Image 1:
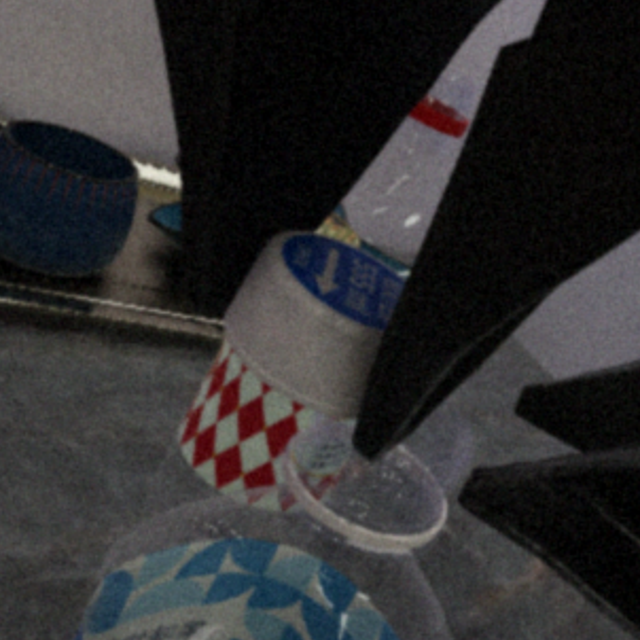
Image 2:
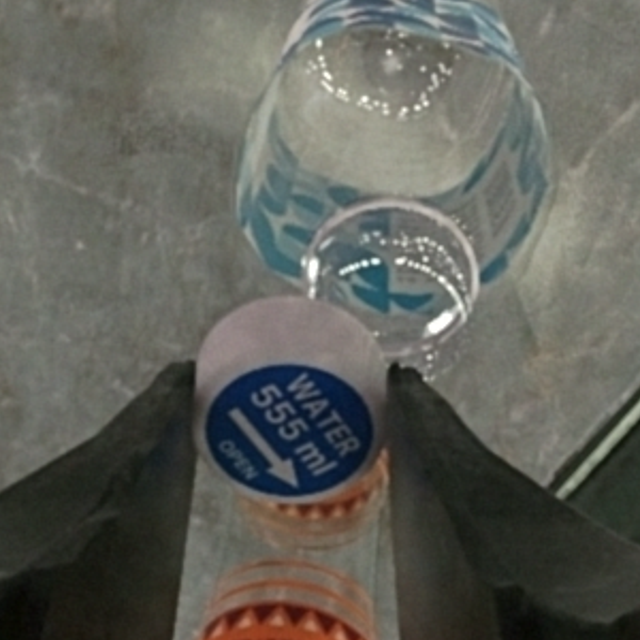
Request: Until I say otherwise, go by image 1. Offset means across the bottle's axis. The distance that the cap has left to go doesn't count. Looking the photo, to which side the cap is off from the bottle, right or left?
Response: Left
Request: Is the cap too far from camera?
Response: No
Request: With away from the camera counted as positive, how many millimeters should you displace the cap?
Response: 2.5 mm
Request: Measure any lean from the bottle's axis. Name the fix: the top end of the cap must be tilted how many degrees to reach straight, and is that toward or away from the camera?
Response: 2.5 degrees away from the camera
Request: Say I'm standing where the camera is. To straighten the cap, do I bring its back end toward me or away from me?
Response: Away
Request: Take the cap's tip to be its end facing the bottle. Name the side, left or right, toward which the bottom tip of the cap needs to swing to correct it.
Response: right
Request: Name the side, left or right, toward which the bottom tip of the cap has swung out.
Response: left
